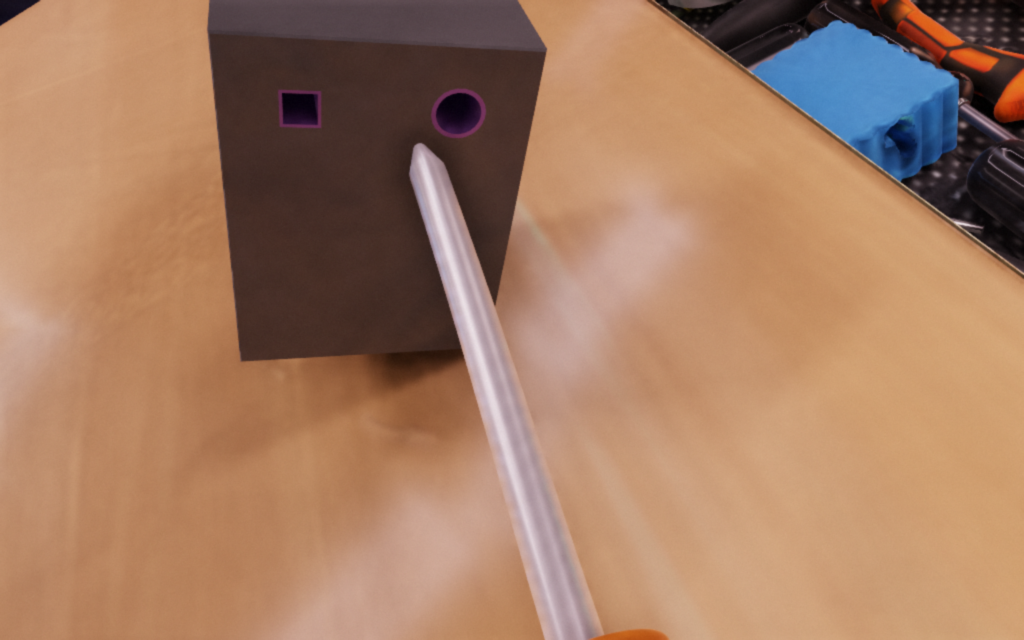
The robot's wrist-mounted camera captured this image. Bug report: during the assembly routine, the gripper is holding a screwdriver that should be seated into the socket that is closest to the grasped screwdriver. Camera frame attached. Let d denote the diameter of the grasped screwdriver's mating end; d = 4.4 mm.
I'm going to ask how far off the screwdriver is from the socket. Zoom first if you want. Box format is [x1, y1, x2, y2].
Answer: [240, 50, 550, 360]
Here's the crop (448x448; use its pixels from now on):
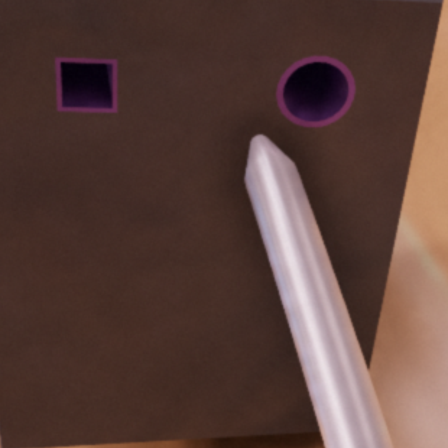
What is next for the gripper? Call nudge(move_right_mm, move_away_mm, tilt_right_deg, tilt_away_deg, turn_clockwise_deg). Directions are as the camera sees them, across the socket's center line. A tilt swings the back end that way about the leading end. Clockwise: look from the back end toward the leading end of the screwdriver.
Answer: nudge(6.1, 3.7, -1, -8, 0)
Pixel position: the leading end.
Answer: (259, 142)
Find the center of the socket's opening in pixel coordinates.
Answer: (316, 92)
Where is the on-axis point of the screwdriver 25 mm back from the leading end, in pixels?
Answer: (332, 364)
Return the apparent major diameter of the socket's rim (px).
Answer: 67 px
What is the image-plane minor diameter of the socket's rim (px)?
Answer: 58 px
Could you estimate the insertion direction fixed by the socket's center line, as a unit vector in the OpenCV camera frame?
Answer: [-0.24, -0.68, 0.69]
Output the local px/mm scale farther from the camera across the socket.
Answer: 9.5
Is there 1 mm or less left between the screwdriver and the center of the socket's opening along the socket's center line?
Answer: no
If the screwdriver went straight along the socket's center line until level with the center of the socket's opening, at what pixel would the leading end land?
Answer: (241, 79)
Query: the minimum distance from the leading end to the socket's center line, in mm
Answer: 7 mm
